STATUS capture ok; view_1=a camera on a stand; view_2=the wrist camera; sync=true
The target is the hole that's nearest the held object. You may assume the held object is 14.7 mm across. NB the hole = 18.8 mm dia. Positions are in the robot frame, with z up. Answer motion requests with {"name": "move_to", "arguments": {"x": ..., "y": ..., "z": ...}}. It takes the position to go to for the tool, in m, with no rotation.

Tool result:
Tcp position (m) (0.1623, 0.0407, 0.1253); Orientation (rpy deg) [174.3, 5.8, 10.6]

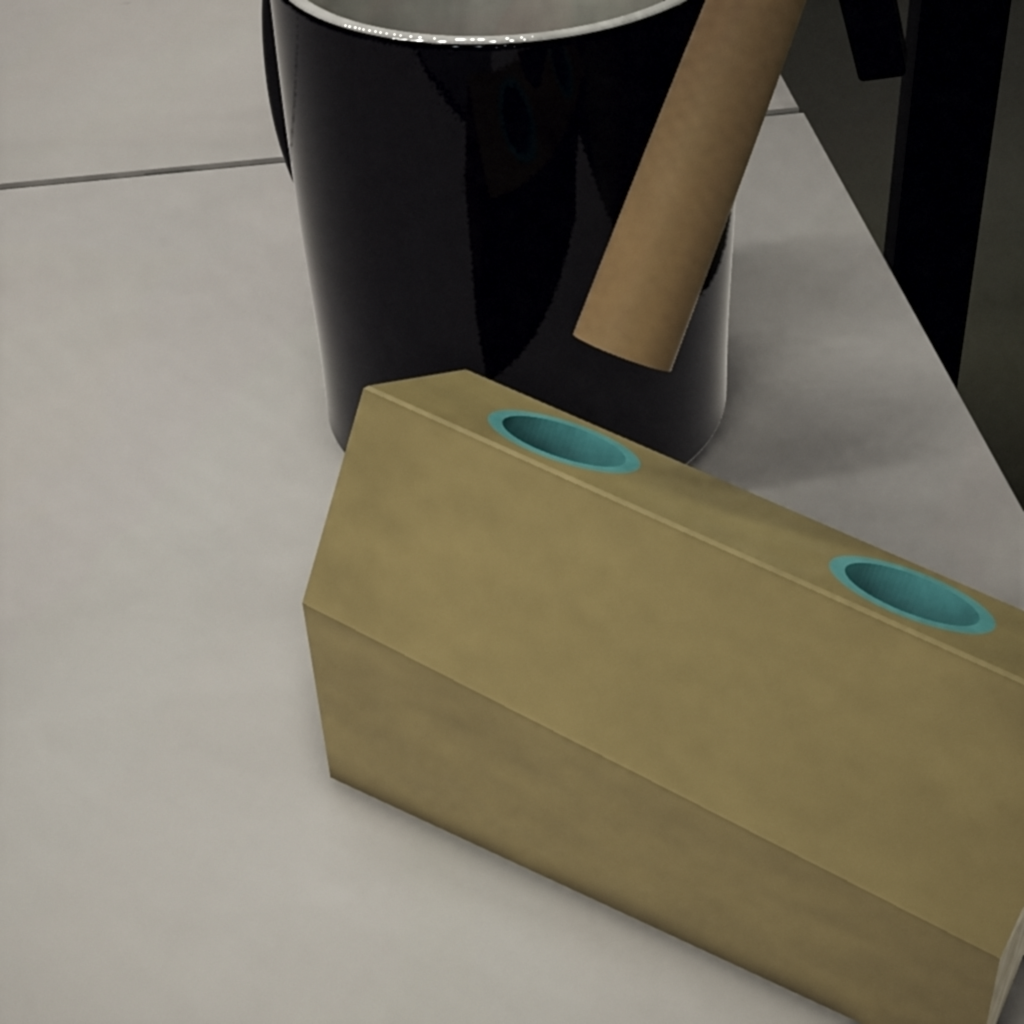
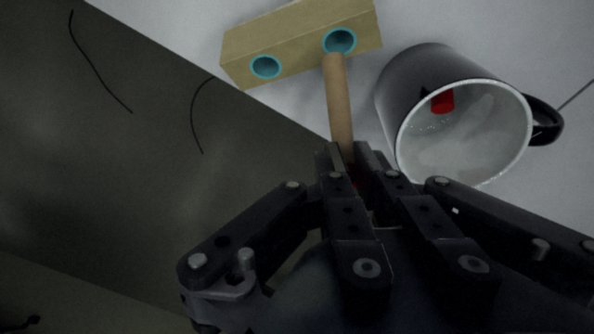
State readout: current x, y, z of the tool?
(0.1623, 0.0407, 0.1253)
